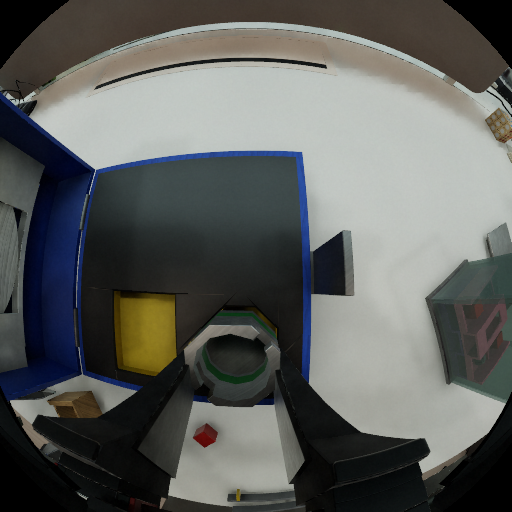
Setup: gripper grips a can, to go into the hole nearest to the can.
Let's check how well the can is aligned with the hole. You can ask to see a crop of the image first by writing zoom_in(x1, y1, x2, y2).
zoom_in(160, 250, 310, 400)
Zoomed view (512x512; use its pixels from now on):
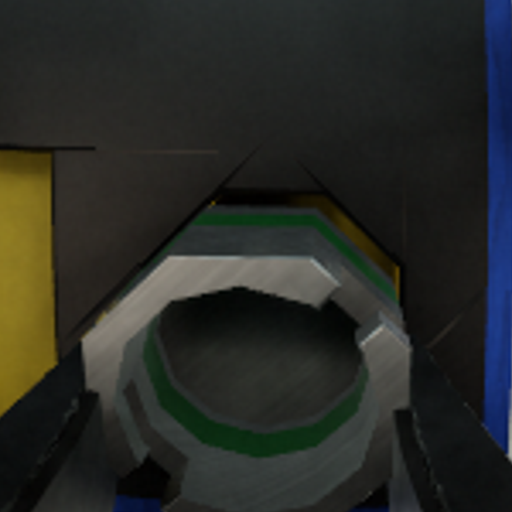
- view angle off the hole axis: 15°
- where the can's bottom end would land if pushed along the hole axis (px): (267, 319)
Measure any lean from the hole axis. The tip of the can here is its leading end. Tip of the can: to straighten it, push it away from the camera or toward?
Away
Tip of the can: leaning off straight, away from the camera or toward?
Toward
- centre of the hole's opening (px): (270, 320)
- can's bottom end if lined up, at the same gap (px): (267, 329)
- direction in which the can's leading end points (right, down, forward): [0.00, 0.04, 1.00]
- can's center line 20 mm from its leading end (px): (251, 378)
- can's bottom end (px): (264, 327)
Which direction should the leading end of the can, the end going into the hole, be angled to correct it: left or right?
right
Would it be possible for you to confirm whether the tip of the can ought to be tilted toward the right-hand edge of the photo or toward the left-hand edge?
It ought to be tilted toward the right-hand edge.
